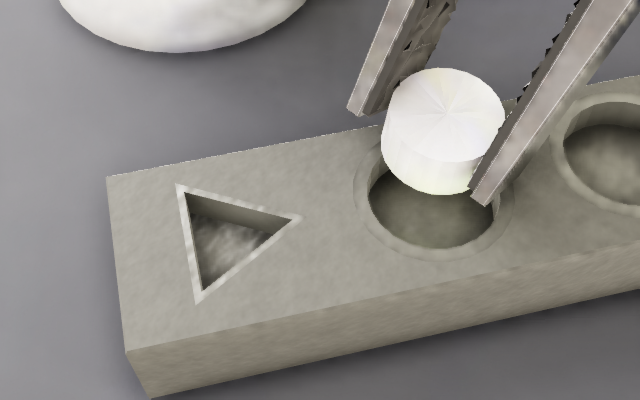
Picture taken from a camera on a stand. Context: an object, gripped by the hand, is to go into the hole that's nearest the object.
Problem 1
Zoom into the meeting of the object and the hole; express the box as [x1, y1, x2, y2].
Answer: [280, 0, 610, 330]
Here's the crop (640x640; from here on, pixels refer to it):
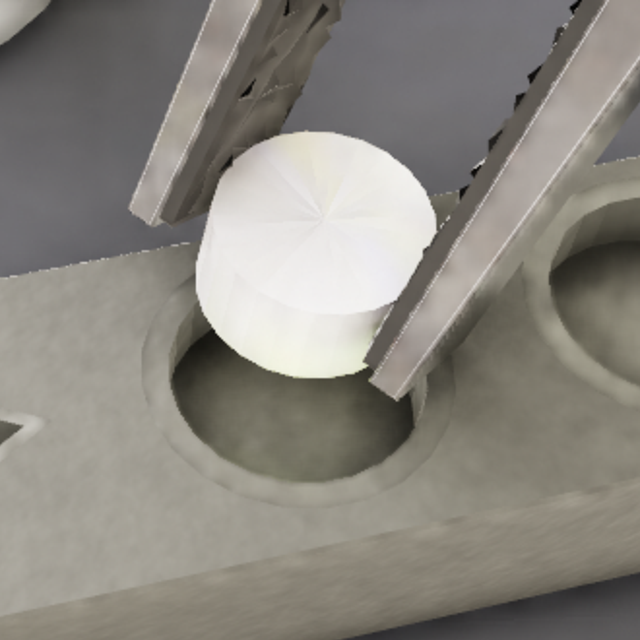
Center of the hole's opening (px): [297, 370]
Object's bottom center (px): [302, 293]
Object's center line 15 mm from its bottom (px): [322, 226]
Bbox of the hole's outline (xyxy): [169, 267, 427, 482]
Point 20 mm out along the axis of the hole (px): [316, 278]
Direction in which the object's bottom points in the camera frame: [-0.05, 0.51, 0.86]
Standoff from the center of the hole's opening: 0.20 cm
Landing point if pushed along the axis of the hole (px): [300, 302]
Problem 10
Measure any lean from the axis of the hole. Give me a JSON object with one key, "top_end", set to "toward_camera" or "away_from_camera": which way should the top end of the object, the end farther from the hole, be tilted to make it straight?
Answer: {"top_end": "away_from_camera"}
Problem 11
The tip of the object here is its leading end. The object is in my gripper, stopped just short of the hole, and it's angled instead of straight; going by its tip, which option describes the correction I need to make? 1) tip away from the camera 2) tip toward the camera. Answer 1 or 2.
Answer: 2
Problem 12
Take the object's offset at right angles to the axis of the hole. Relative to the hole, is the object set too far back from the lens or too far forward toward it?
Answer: Too far back from the lens, 10.9 mm.
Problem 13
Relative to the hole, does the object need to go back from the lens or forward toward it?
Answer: Forward toward the lens, 10.9 mm.
